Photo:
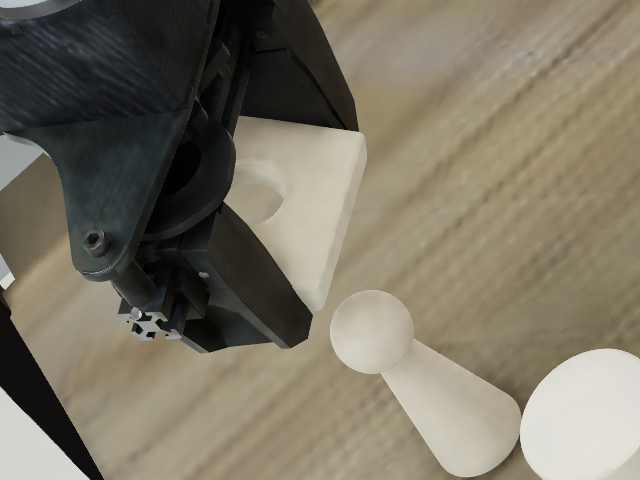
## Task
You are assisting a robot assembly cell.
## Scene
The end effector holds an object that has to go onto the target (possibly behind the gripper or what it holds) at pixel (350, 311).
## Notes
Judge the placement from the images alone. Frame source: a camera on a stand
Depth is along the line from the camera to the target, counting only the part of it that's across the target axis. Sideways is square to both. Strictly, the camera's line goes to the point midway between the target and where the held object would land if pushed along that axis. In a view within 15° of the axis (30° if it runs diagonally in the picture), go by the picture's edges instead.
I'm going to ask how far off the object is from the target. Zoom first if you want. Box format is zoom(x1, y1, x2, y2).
zoom(120, 10, 480, 370)
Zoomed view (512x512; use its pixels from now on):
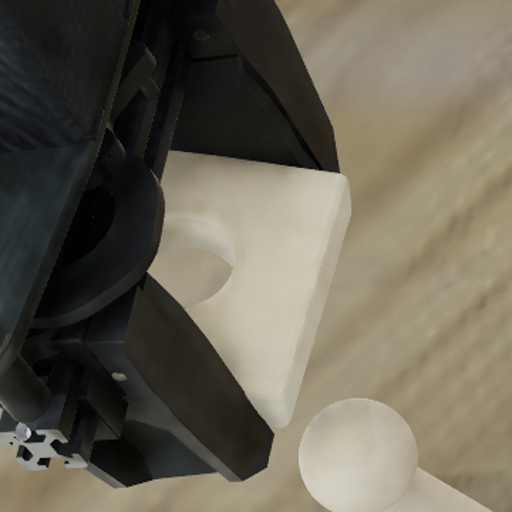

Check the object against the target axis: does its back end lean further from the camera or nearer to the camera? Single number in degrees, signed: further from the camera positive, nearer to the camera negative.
-22

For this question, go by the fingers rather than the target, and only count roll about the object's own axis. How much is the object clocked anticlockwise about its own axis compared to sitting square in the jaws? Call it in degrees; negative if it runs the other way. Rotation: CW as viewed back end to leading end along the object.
-3

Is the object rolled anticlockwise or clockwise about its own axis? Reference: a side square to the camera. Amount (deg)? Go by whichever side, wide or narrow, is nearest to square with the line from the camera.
23° clockwise

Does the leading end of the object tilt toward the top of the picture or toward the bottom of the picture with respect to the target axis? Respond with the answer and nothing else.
down

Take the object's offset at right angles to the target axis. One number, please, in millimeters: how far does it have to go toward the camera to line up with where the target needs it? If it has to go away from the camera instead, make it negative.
+6.1 mm

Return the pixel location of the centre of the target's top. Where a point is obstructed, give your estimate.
(327, 428)

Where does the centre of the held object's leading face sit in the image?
(183, 297)

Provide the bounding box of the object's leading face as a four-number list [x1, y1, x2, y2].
[8, 169, 353, 434]

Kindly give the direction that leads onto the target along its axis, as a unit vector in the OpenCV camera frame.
[0.55, 0.53, 0.65]

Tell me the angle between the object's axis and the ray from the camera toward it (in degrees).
34

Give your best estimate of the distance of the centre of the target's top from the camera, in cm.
49.3 cm

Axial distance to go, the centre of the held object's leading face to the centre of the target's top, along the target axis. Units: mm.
36.3 mm

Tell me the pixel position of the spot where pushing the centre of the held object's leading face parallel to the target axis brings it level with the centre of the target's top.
(306, 414)

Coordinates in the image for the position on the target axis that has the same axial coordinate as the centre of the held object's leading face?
(203, 310)
